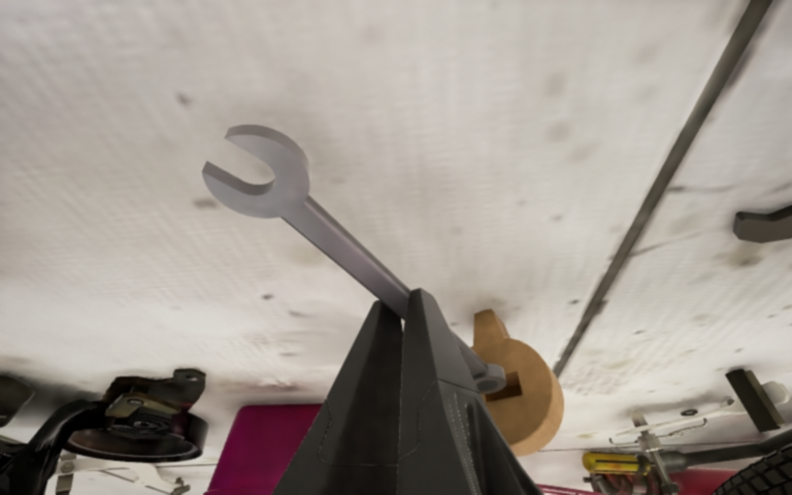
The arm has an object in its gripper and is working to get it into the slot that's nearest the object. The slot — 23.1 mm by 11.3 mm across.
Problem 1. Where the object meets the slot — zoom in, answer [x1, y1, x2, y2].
[450, 360, 560, 470]
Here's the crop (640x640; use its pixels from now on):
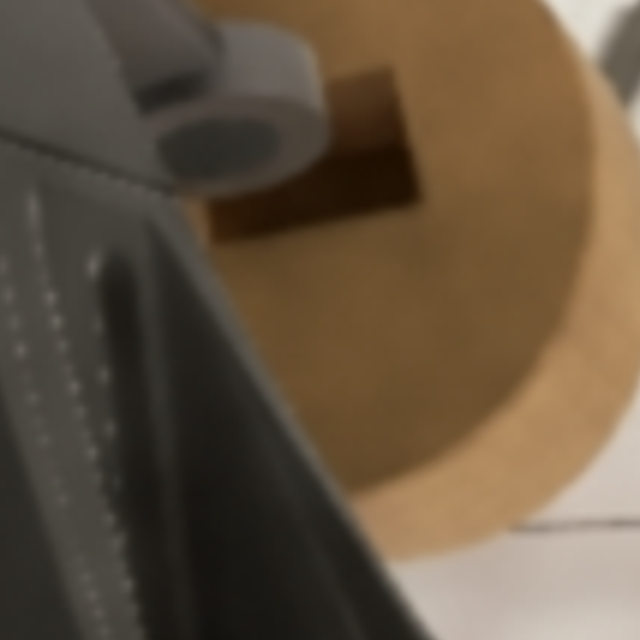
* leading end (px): [251, 153]
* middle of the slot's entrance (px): [270, 163]
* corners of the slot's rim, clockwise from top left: [130, 126], [392, 65], [423, 203], [149, 260]
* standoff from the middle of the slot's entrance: 8.7 mm
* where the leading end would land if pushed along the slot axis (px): [289, 187]
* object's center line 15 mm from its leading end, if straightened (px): [179, 90]
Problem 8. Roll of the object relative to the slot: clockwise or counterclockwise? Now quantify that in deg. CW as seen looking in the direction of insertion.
4° counterclockwise
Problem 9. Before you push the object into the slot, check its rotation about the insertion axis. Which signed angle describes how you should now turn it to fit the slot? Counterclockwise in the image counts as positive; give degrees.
-4°
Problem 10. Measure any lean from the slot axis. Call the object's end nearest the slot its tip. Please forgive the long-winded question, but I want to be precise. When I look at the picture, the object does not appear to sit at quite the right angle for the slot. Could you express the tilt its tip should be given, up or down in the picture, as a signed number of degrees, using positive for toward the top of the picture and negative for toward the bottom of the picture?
+2°
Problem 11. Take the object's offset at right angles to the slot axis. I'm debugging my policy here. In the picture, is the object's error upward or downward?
Downward
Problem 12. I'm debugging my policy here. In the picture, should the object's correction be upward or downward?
Upward
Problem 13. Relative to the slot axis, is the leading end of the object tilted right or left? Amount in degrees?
2° right
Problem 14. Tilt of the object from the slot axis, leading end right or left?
right
